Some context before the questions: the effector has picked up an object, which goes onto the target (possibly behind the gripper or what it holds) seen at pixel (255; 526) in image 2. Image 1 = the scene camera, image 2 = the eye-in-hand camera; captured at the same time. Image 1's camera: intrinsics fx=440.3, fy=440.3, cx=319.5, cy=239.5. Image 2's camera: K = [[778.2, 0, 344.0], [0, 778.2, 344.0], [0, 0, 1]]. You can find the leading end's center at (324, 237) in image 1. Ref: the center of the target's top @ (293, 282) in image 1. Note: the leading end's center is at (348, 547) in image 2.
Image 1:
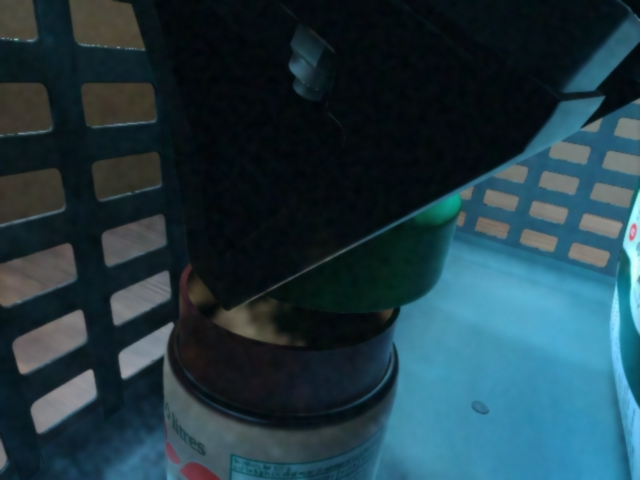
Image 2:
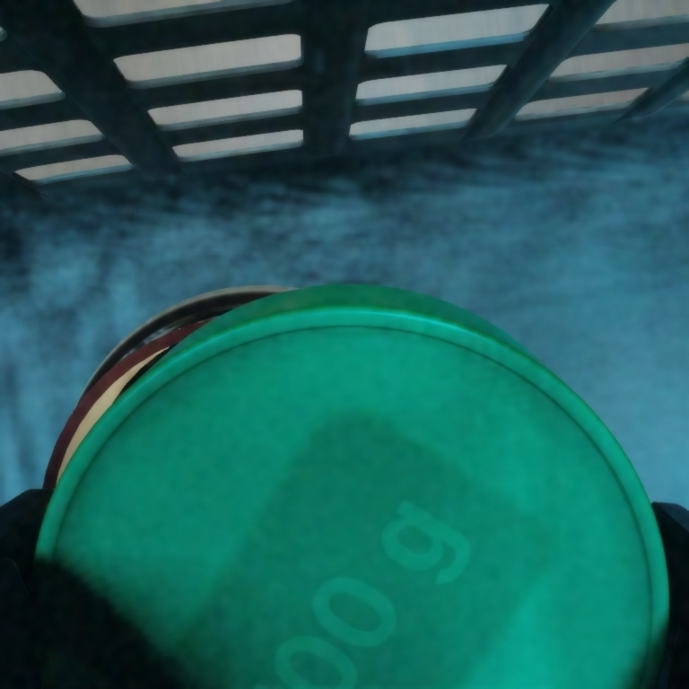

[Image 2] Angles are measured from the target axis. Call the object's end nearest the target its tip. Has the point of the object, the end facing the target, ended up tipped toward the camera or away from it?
Toward the camera

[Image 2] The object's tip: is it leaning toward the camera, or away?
toward

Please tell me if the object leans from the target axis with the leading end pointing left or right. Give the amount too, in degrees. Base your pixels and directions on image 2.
4° right
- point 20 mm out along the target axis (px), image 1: (301, 213)
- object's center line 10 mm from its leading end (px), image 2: (349, 582)
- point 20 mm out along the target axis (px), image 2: (246, 581)
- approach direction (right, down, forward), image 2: [-0.06, -0.08, 0.99]
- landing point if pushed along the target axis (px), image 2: (344, 523)
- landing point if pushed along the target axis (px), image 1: (320, 268)

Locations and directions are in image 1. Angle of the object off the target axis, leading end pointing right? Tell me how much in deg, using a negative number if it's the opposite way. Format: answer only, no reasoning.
-1

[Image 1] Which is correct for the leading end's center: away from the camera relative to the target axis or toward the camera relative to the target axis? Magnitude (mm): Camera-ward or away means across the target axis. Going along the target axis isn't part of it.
10.2 mm away

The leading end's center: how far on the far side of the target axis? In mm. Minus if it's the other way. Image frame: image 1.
10.2
